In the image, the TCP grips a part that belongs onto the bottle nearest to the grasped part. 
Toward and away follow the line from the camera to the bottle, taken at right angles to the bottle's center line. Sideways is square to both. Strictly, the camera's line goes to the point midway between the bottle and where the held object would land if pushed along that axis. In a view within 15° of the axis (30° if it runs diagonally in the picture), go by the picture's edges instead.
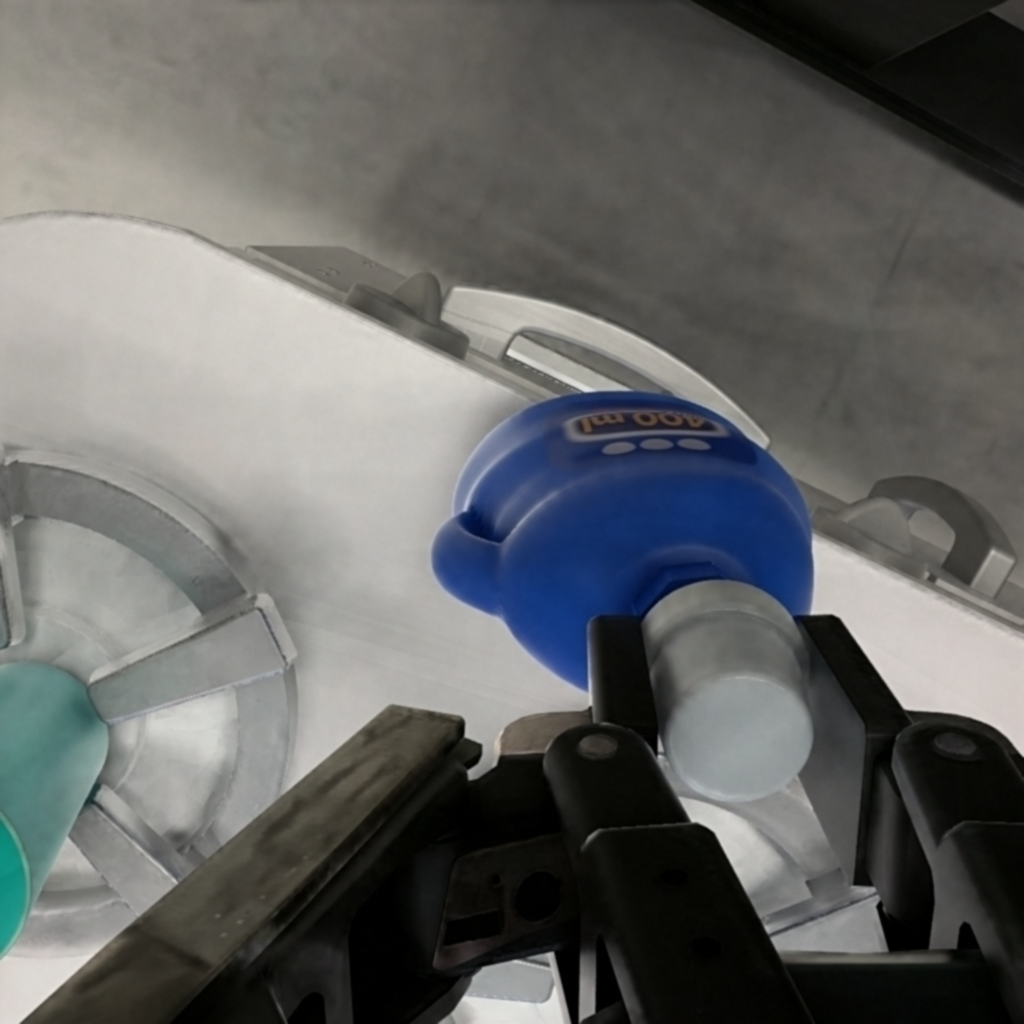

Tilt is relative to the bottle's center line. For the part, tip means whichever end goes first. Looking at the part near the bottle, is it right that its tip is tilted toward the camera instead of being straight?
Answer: Yes
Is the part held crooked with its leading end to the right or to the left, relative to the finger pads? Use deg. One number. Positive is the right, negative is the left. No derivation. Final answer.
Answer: 2
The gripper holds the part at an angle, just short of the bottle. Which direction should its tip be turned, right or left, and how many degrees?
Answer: Left, 7 degrees
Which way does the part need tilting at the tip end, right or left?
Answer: Left
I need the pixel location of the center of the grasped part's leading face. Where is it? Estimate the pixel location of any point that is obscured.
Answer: (715, 657)
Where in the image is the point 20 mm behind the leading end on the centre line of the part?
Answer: (734, 726)
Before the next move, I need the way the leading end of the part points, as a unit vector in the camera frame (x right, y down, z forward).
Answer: [0.05, -0.33, 0.94]
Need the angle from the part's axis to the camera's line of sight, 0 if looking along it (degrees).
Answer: 27°
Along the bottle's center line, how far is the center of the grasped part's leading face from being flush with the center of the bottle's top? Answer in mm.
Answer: 10.4 mm
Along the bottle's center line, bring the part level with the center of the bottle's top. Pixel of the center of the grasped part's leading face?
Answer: (701, 634)
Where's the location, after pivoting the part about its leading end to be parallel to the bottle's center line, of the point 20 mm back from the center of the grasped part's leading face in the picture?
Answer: (747, 710)
